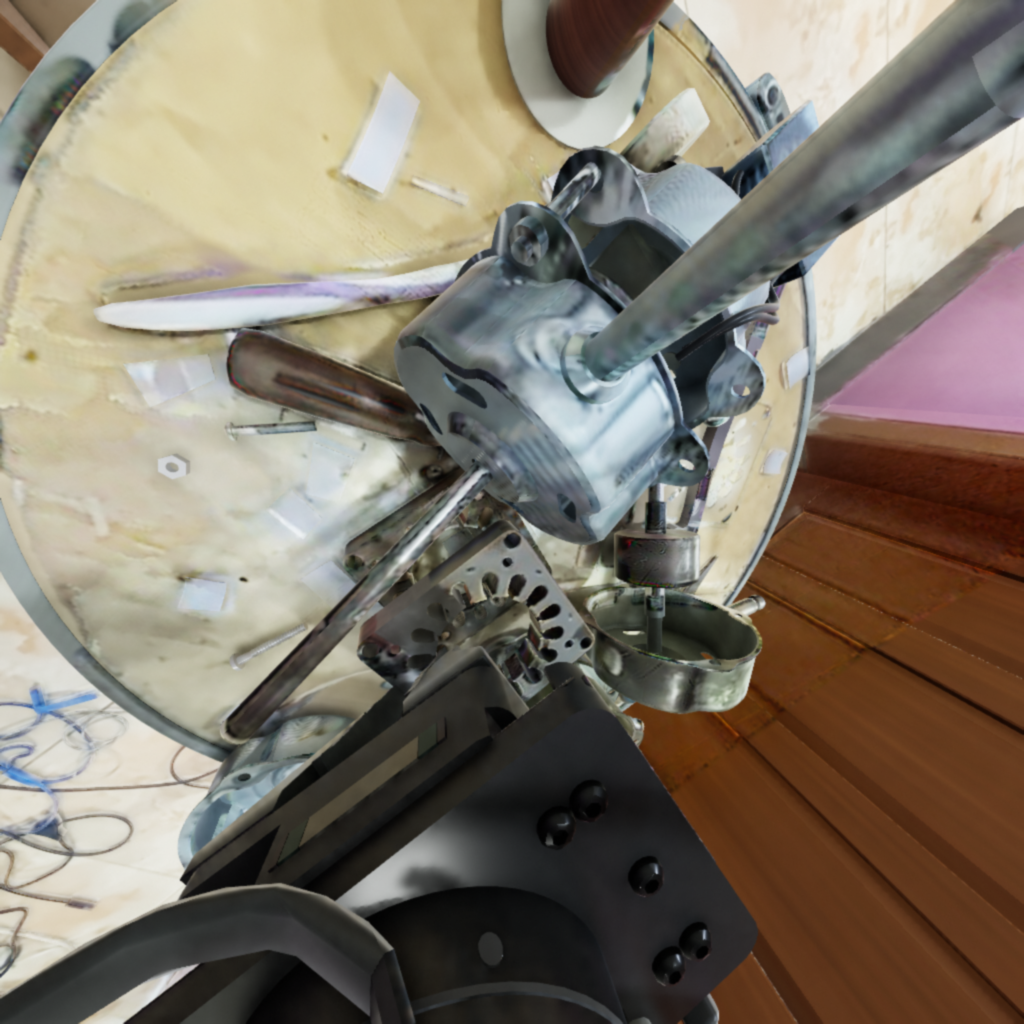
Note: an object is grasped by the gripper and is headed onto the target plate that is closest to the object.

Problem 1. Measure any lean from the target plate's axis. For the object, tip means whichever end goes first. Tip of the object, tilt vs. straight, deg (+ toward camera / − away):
-4°

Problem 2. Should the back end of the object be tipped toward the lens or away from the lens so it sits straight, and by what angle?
Away from the lens, 4°

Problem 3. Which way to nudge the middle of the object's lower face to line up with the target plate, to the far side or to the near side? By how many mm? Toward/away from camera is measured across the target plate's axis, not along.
19.2 mm to the near side

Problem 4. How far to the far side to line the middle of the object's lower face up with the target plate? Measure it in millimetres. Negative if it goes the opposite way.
-19.2

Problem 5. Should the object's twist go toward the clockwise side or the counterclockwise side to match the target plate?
clockwise

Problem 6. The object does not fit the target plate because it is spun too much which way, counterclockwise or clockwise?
counterclockwise

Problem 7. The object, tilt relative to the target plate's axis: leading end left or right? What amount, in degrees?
0 degrees

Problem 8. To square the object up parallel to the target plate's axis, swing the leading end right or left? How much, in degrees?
0 degrees
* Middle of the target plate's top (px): (460, 569)
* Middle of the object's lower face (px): (483, 628)
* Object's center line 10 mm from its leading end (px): (489, 642)
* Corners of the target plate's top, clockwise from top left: (334, 560), (487, 460), (556, 576), (437, 661)
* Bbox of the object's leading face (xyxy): [352, 514, 585, 725]
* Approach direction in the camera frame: [-0.34, -0.35, 0.87]
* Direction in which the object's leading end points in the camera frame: [-0.32, -0.29, 0.90]
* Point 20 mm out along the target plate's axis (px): (470, 593)
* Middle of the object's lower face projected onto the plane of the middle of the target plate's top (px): (471, 601)
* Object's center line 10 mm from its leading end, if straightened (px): (489, 644)
